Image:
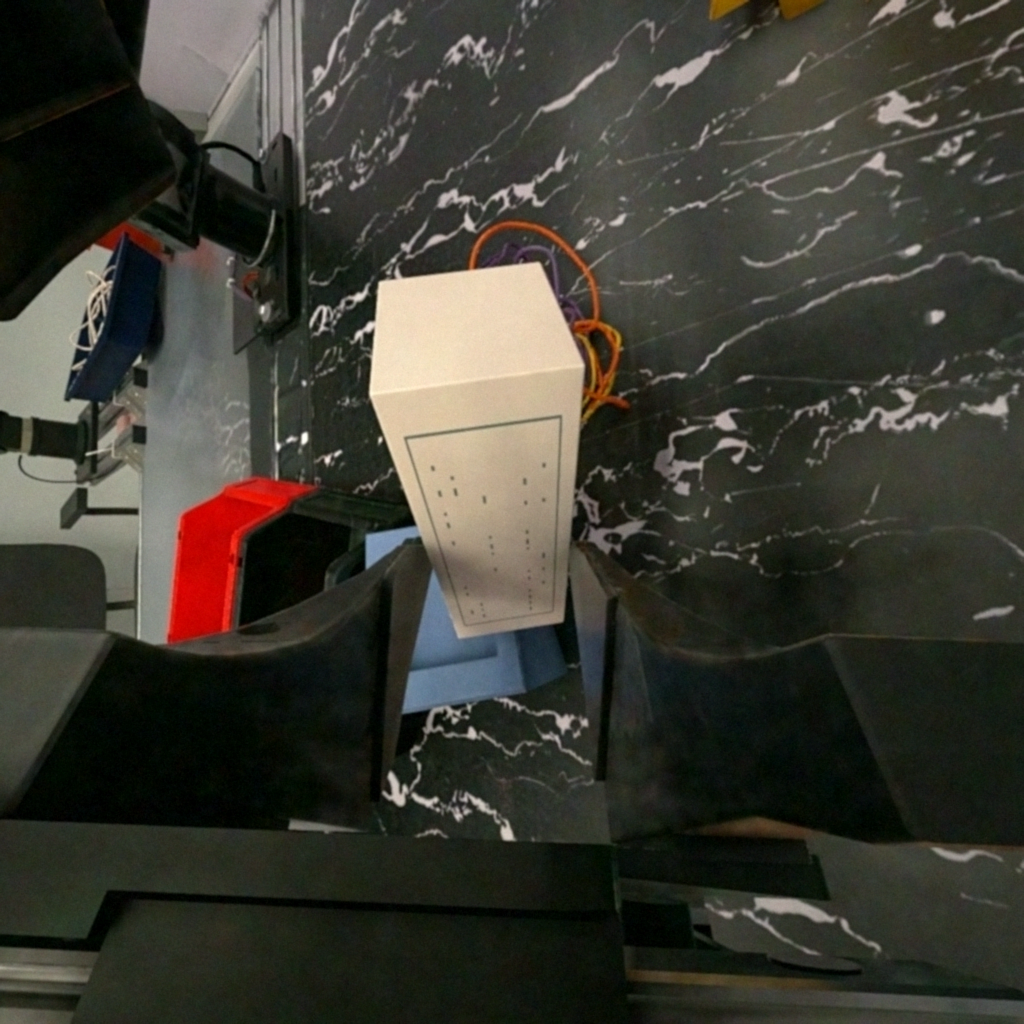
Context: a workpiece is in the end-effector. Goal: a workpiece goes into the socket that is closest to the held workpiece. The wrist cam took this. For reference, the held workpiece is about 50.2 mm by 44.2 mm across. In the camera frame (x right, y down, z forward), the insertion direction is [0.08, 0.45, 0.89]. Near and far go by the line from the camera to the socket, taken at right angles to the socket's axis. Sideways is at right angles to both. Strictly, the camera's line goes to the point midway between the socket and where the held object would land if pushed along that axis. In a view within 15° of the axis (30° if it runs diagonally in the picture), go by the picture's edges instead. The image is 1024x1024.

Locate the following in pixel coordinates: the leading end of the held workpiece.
[503, 578]
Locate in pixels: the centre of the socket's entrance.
[441, 608]
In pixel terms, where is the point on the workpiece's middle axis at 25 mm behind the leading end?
[498, 547]
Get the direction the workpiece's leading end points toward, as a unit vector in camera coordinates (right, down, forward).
[0.05, 0.62, 0.78]
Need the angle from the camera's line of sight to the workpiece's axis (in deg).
30
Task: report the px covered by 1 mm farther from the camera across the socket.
2.0
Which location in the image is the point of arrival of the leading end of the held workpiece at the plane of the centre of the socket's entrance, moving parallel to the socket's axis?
[506, 588]
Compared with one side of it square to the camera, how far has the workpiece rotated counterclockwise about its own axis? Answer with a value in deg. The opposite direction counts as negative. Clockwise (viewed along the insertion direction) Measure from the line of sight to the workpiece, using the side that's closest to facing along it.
1
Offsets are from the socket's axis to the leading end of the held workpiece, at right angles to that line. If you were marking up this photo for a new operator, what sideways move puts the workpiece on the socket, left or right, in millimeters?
Left, 31 mm
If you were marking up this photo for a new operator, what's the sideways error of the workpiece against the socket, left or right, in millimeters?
Right, 31 mm
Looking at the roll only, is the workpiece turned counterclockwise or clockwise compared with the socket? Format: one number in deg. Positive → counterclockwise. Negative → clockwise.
0
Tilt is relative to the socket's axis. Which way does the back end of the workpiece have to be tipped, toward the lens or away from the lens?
Toward the lens
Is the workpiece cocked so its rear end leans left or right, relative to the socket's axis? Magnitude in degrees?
7° right
